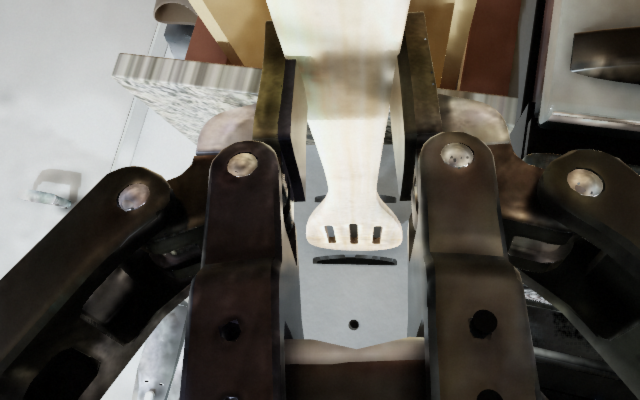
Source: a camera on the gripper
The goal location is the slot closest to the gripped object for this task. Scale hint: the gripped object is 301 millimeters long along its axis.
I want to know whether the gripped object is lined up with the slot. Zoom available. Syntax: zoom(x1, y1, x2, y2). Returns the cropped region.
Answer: zoom(260, 110, 450, 300)
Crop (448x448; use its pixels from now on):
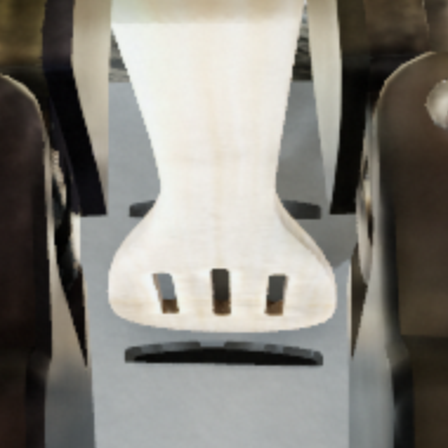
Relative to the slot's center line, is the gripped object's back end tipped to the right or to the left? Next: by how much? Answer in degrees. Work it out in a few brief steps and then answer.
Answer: Leading end at [222, 325]
50 mm back along its center line: [221, 288]
If it were straight, that would be at [217, 302]
The difference has a component of 4.1 px to the right
At about 4.1 px/mm, that's 4.1 / 4.1 = 1.0 mm
Its back end leans asin(1.0 / 50) = 1° that way, so its leading end points to the left
Answer: right, 1 degree
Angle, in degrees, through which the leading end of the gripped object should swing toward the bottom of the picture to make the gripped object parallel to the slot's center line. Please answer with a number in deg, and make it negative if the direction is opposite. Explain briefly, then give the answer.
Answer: Leading end at [222, 325]
50 mm back along its center line: [221, 288]
If it were straight, that would be at [217, 302]
The difference has a component of 14.0 px toward the top of the picture
At about 4.06 px/mm, that's 14.0 / 4.06 = 3.4 mm
Its back end leans asin(3.4 / 50) = 4° that way, so its leading end points toward the bottom of the picture
Answer: -4
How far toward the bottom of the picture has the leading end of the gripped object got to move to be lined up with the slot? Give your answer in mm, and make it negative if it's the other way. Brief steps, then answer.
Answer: Leading end at [222, 325], slot at [222, 352]
Gap along the axis ≈ 1.4 mm
Pushed straight in, it lands at [222, 326]
Its miss has a component of 26.0 px toward the top of the picture
Scale that way ≈ 3.45 px/mm
Offset = 26.0 / 3.45 = 7.5 mm
Answer: 7.5
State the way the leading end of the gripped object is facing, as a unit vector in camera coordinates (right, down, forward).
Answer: [0.08, 0.29, 0.95]
